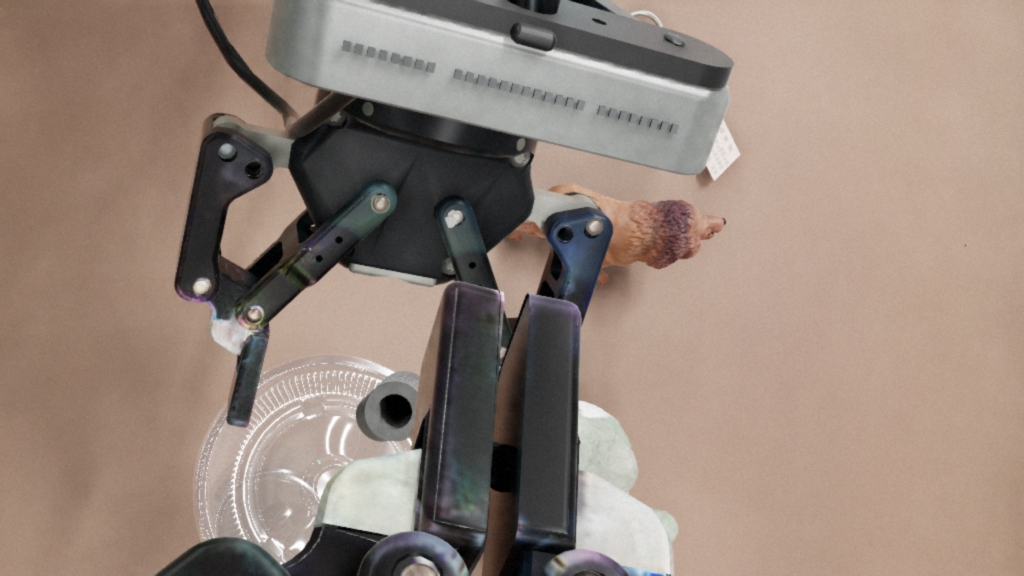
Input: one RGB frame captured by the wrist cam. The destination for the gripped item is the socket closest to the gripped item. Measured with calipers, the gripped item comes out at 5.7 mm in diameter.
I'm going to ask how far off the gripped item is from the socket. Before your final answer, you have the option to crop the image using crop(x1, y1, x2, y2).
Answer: crop(340, 340, 490, 490)
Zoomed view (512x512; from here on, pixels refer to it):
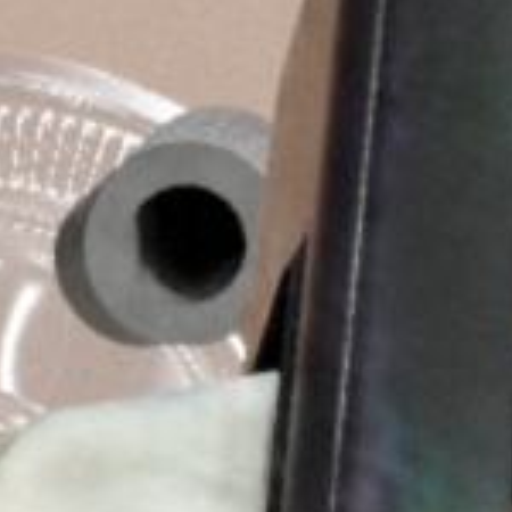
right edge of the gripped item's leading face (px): (306, 324)
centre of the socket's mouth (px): (185, 244)
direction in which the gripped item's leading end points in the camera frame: [-0.14, 0.11, 0.98]
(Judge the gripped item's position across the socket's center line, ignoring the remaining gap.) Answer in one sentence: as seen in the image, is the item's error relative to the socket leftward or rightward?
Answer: Its error is rightward.
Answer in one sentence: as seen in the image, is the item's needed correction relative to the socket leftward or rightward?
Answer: Its needed correction is leftward.
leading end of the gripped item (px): (271, 325)
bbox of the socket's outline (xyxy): [125, 185, 245, 304]
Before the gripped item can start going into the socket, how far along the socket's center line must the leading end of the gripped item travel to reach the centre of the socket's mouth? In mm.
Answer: Hard to tell from nearly end-on: probably 18 to 54 mm. A side view would settle it.
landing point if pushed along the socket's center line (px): (288, 281)
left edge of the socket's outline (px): (125, 245)
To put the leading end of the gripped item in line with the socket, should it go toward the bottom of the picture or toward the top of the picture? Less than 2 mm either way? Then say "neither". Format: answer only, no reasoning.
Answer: up
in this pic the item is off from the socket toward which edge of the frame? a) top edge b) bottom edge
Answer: b
